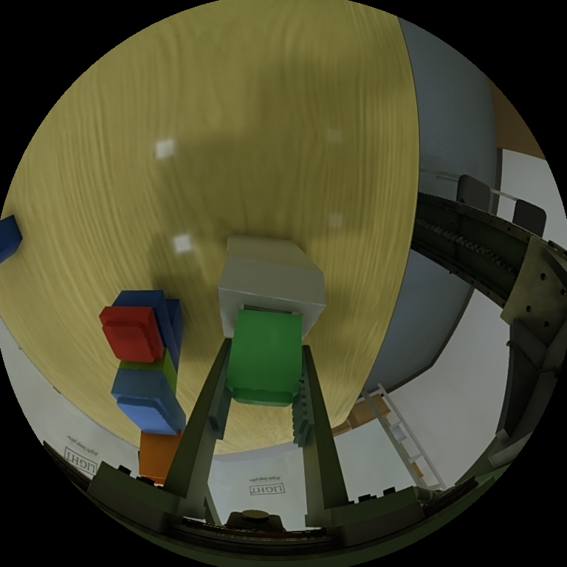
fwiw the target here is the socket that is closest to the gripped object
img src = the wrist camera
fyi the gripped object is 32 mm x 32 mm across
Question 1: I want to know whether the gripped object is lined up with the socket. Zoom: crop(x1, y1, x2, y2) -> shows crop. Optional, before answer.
crop(190, 270, 370, 450)
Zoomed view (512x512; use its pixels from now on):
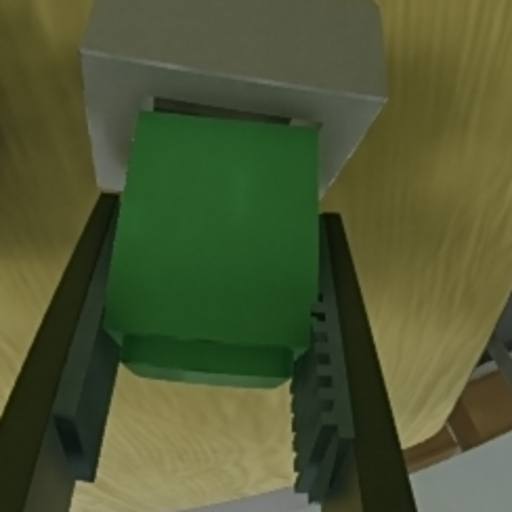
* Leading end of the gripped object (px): (224, 159)
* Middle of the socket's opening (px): (221, 152)
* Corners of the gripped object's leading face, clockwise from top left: (138, 108), (318, 126), (293, 197), (151, 184)
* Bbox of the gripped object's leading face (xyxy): [138, 108, 318, 197]
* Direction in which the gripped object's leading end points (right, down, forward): [0.05, -0.77, 0.64]
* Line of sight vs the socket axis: 62.0 deg
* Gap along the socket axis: 3.3 mm
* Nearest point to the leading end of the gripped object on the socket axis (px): (220, 166)
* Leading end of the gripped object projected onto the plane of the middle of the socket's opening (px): (226, 145)
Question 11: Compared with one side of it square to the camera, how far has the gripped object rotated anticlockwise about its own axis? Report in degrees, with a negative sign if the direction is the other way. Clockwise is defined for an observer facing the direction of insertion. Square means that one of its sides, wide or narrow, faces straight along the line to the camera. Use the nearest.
+0.1
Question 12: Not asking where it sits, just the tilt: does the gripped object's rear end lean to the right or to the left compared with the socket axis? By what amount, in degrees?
Right, 0.7 deg
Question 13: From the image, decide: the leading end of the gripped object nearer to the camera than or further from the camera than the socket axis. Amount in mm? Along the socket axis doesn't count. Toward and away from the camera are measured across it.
Nearer, 3.1 mm
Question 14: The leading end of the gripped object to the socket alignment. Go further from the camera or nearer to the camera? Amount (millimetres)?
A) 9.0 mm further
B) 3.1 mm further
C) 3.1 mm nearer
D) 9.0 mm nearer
B
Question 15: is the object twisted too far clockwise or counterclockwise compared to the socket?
counterclockwise
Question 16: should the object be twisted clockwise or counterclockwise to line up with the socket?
clockwise
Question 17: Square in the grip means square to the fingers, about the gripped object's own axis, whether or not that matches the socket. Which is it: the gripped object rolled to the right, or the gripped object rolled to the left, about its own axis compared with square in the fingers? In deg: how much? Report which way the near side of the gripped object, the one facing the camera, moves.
Right, 0.2 deg
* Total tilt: 0.8 deg
